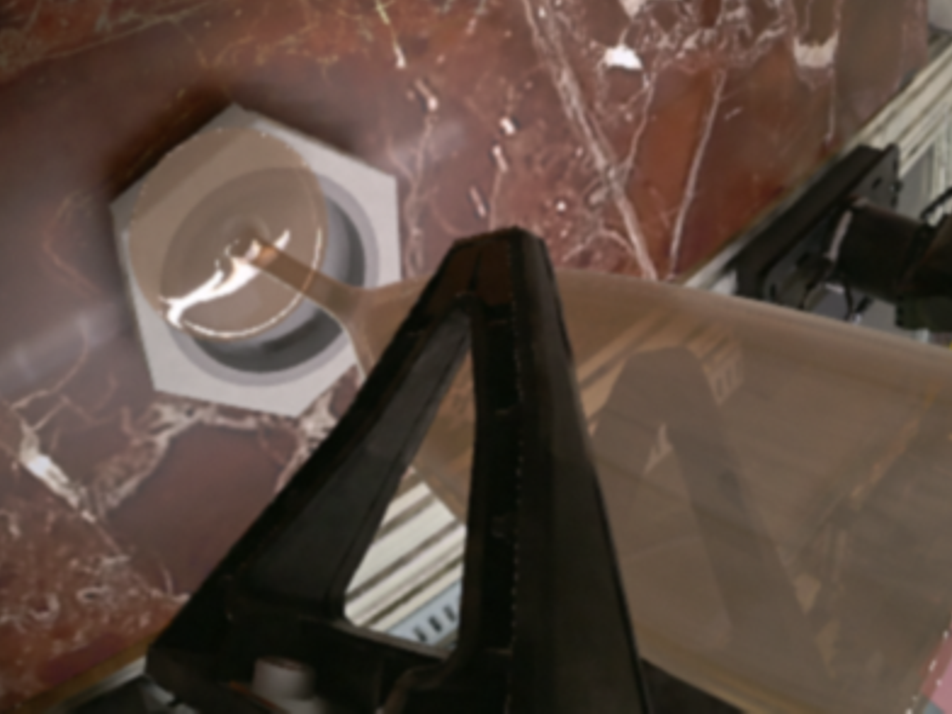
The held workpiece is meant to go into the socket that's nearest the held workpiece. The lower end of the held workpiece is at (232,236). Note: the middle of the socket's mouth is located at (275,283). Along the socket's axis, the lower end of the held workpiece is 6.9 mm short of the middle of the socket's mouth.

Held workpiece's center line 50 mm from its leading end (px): (302,279)
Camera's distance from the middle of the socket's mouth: 25.7 cm
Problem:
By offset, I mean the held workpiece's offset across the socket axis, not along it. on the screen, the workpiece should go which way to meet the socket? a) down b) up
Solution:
a
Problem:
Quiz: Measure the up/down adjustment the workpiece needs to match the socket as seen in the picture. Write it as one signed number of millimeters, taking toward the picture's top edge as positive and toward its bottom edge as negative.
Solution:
-23.2 mm
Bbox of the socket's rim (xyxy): [177, 184, 365, 372]
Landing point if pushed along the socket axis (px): (226,229)
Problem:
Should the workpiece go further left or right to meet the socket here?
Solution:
right
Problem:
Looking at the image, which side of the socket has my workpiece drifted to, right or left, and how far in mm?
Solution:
Left, 13.9 mm
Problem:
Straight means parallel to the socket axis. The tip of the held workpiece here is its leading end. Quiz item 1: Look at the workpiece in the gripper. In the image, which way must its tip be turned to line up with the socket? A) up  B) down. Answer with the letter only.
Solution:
A
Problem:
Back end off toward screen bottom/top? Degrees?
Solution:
Toward screen top, 5°
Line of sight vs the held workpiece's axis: 25°
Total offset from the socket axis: 2.71 cm
